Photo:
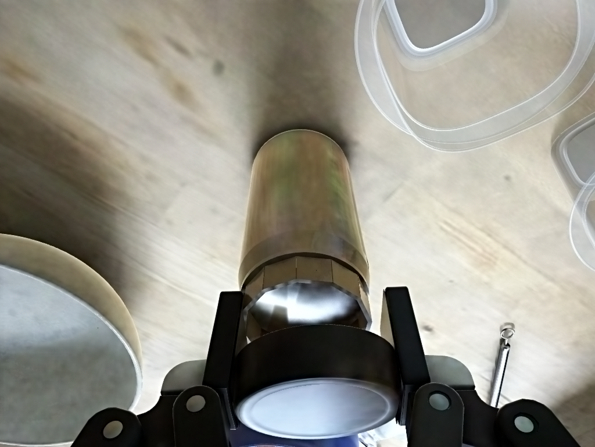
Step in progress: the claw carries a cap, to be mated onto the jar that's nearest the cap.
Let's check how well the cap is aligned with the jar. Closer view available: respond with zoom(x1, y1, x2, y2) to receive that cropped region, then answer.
zoom(180, 177, 450, 447)
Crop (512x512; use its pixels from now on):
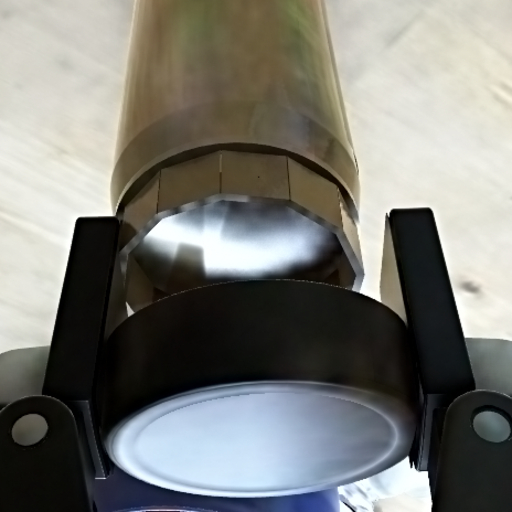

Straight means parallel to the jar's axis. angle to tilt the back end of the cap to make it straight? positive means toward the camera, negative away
+12°

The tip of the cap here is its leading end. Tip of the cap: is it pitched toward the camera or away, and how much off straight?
Toward, 12°

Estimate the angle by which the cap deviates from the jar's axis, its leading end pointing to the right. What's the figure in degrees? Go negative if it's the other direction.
-2

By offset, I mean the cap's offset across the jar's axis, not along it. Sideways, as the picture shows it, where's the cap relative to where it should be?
Too far right

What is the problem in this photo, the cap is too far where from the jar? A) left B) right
B
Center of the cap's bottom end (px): (257, 352)
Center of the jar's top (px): (237, 287)
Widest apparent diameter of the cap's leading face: 306 px
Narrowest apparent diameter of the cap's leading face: 144 px
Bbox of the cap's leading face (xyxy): [104, 271, 410, 416]
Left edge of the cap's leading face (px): (104, 359)
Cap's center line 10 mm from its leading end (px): (261, 414)
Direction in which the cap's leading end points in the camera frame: [-0.03, -0.73, 0.68]
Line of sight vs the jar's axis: 48°
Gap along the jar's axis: 13.6 mm
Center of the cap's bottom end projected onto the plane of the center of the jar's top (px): (255, 287)
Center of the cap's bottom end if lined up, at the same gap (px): (238, 352)
